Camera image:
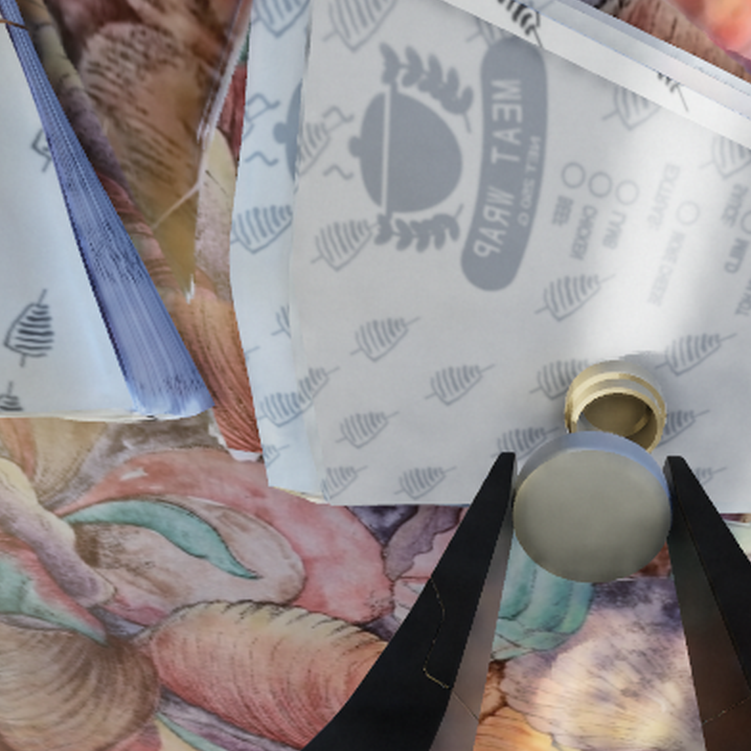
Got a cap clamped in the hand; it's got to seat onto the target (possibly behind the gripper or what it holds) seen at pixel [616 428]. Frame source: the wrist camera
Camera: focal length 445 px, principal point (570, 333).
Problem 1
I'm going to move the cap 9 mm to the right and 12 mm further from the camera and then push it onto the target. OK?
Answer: No. Tilt the cap's tail end 5° further from the camera, pivoting on its leading end. Then make that move, and slide it straight on.
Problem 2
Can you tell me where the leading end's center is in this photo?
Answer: (590, 498)
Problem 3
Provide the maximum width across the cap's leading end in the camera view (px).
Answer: 153
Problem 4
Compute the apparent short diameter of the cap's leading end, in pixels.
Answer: 130
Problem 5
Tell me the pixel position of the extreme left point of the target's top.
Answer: (570, 430)
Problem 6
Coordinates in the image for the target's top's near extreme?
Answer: (614, 387)
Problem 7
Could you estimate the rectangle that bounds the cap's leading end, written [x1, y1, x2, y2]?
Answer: [515, 429, 668, 560]
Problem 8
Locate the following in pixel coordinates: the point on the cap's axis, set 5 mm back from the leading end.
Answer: (591, 511)
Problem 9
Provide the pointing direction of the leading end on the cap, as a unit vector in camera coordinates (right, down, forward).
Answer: [0.03, -0.29, 0.96]
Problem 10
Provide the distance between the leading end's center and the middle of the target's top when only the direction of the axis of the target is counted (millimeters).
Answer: 48
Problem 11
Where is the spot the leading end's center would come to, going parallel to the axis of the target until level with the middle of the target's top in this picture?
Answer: (589, 401)
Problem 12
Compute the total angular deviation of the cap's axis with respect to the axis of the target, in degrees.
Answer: 5
